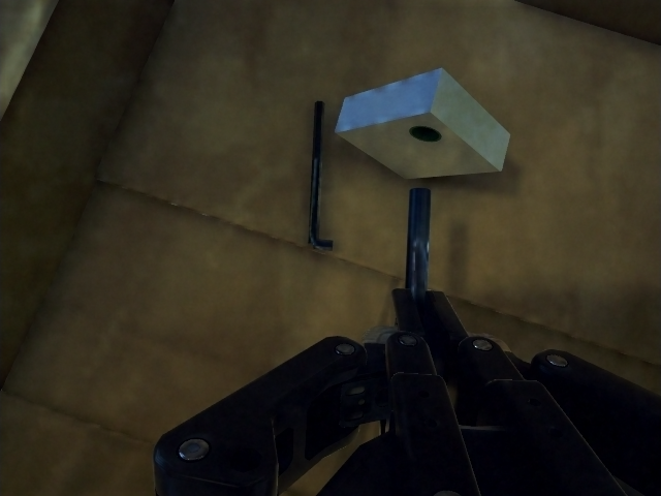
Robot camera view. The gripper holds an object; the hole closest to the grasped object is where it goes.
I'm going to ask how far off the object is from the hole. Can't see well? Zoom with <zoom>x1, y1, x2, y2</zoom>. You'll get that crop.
<zoom>320, 100, 500, 280</zoom>
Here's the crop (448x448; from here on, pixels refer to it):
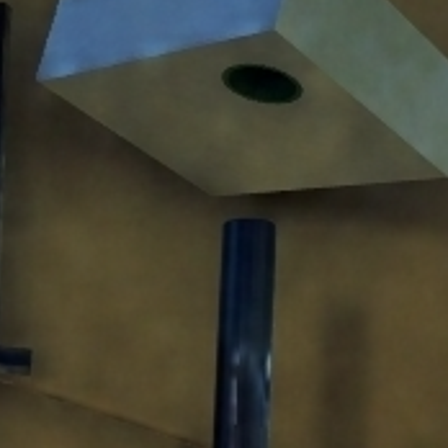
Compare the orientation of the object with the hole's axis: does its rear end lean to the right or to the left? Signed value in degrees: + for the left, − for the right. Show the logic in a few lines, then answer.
Leading end at x=249, y=223
30 mm back along its center line: x=241, y=416
If it were straight, that would be at x=200, y=407
The difference has a component of 42.6 px to the right
At about 6.69 px/mm, that's 42.6 / 6.69 = 6.4 mm
Its rear end leans asin(6.4 / 30) = 12° that way, so its leading end points to the left
Answer: -12
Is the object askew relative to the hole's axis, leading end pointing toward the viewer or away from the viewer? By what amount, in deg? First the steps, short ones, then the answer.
If it were straight, the object would be seen about 71° from end-on
It's seen about 76° from end-on
Its rear end leans 76 - 71 = 5° away from the viewer, so its leading end points toward the viewer
Answer: Toward, 5°
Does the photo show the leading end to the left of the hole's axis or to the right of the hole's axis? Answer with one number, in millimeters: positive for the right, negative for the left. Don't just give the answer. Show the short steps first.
Leading end at x=249, y=223, hole at x=261, y=84
Gap along the axis ≈ 23.1 mm
Pushed straight in, it lands at x=286, y=88
Its miss has a component of 24.4 px to the right
Scale that way ≈ 6.37 px/mm
Offset = 24.4 / 6.37 = 3.8 mm
Answer: 3.8
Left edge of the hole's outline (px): x=227, y=76
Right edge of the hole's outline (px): x=296, y=92
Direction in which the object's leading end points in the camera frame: [0.06, -0.99, 0.10]
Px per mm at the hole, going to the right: 6.3
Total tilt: 13°
